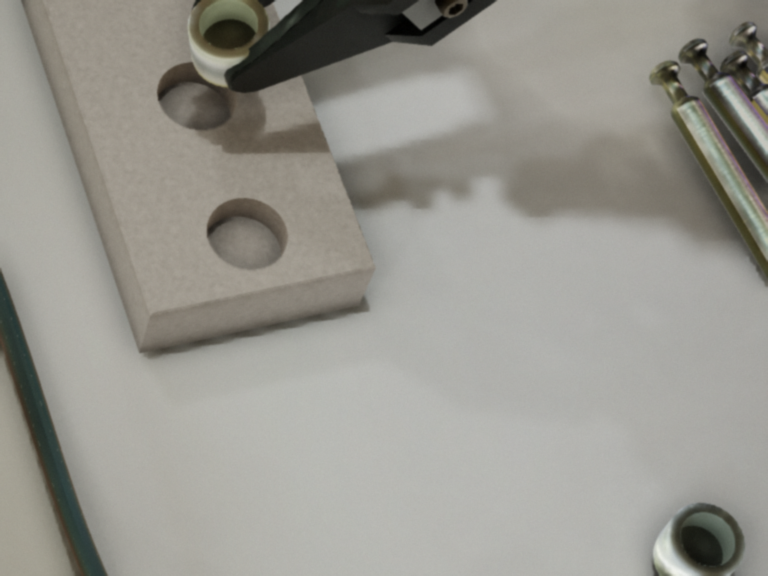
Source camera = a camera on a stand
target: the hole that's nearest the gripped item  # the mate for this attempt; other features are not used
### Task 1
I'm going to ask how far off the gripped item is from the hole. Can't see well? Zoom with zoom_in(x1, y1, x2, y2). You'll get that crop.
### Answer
zoom_in(120, 0, 330, 210)
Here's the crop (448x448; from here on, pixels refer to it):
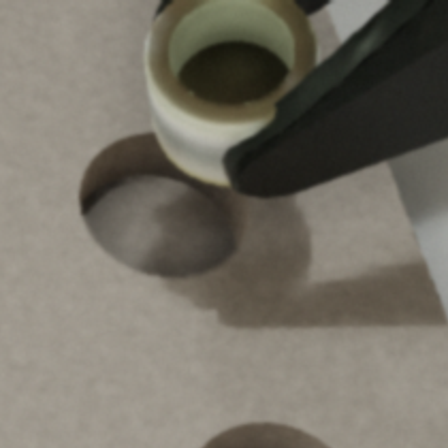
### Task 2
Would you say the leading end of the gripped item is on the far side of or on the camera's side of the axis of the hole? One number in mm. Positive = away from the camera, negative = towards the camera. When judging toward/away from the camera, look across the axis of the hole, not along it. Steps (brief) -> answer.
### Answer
Leading end at [236, 125], hole at [164, 204]
Gap along the axis ≈ 16.3 mm
Pushed straight in, it lands at [207, 226]
Its miss has a component of 8.8 px towards the camera
Scale that way ≈ 9.16 px/mm
Offset = 8.8 / 9.16 = 1.0 mm
Answer: -1.0
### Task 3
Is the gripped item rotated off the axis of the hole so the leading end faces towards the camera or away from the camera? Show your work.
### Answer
Leading end at [236, 125]
10 mm back along its center line: [232, 62]
If it were straight, that would be at [255, 60]
The difference has a component of 7.1 px towards the camera
At about 9.46 px/mm, that's 7.1 / 9.46 = 0.8 mm
Its top leans asin(0.8 / 10) = 5° that way, so its leading end points away from the camera
Answer: Away
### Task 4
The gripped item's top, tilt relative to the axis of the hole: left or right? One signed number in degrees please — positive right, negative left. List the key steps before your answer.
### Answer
Leading end at [236, 125]
10 mm back along its center line: [232, 62]
If it were straight, that would be at [255, 60]
The difference has a component of 21.9 px left
At about 11.72 px/mm, that's 21.9 / 11.72 = 1.9 mm
Its top leans asin(1.9 / 10) = 11° that way, so its leading end points right
Answer: -11
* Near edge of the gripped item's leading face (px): [218, 194]
